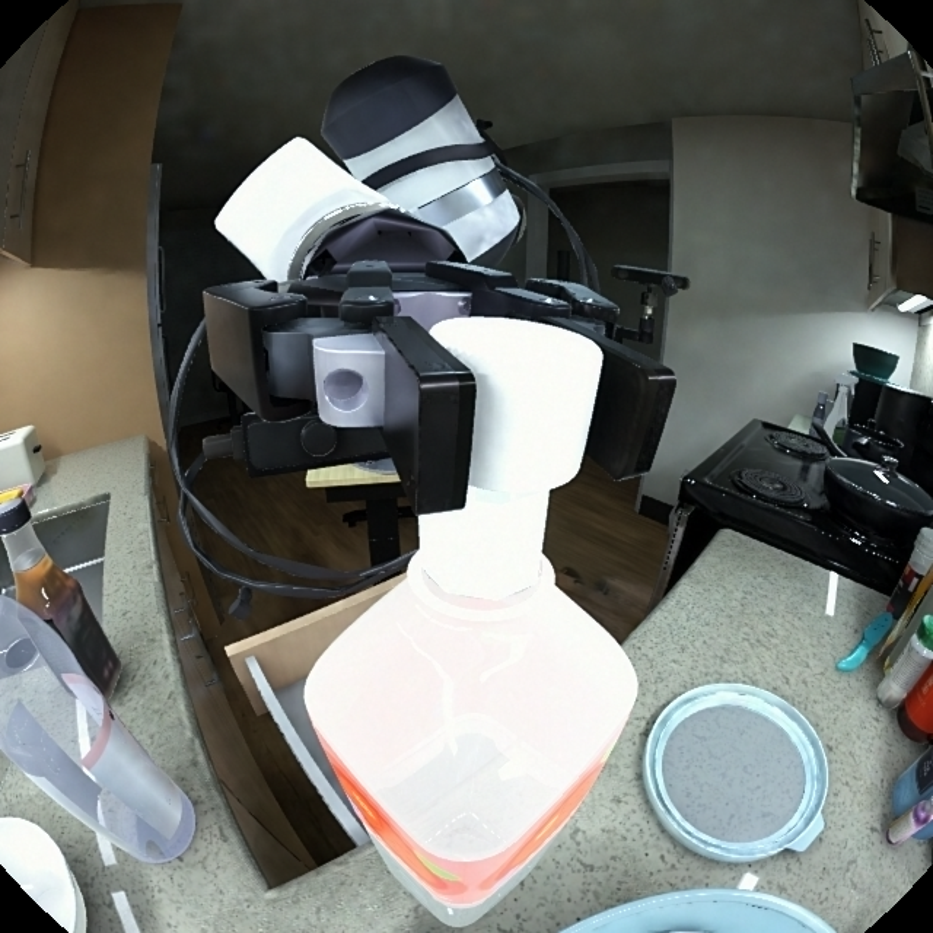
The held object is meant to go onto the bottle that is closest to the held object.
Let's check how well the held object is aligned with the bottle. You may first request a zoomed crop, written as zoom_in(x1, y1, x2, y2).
zoom_in(360, 220, 630, 490)
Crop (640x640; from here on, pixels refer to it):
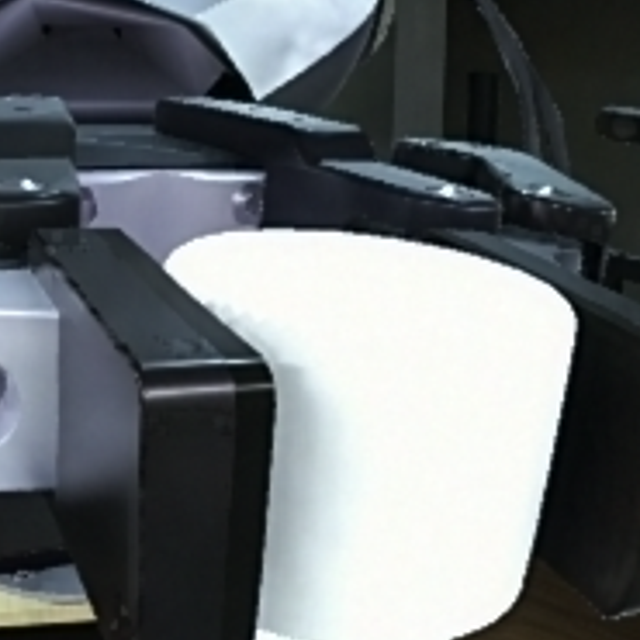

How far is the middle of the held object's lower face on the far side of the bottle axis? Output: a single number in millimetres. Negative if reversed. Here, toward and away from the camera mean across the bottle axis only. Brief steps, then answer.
Bottom at [331, 545], bottle at [300, 610]
Gap along the axis ≈ 5.0 mm
Pushed straight on, it lands at [328, 600]
Its miss has a component of 11.2 px away from the camera
Scale that way ≈ 4.75 px/mm
Offset = 11.2 / 4.75 = 2.4 mm
So: 2.4

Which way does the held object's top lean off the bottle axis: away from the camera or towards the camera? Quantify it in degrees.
towards, 8°

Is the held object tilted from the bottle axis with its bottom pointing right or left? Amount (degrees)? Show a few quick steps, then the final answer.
Bottom at [331, 545]
20 mm back along its center line: [361, 313]
If it were straight, that would be at [344, 305]
The difference has a component of 16.8 px right
At about 13.06 px/mm, that's 16.8 / 13.06 = 1.3 mm
Its top leans asin(1.3 / 20) = 4° that way, so its bottom points left
So: left, 4°
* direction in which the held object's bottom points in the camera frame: [-0.08, 0.86, 0.51]
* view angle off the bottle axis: 66°
